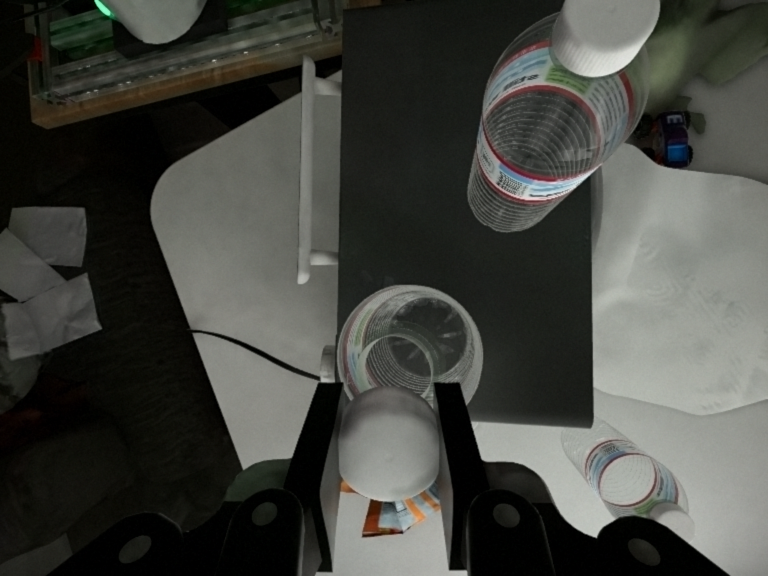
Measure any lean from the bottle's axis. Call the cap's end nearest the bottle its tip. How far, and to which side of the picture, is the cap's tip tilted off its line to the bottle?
8.6° to the left
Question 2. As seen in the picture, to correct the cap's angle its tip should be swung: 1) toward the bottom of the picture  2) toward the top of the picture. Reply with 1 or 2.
1
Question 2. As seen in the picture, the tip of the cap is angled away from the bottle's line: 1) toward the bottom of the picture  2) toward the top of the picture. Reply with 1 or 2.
2
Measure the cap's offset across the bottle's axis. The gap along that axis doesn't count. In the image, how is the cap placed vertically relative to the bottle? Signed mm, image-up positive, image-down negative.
-13 mm
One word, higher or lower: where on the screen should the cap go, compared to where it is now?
higher
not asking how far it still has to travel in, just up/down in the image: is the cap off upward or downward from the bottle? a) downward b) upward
a
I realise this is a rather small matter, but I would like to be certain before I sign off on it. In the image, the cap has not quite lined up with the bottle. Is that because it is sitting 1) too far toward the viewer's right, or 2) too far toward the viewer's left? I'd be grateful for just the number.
1
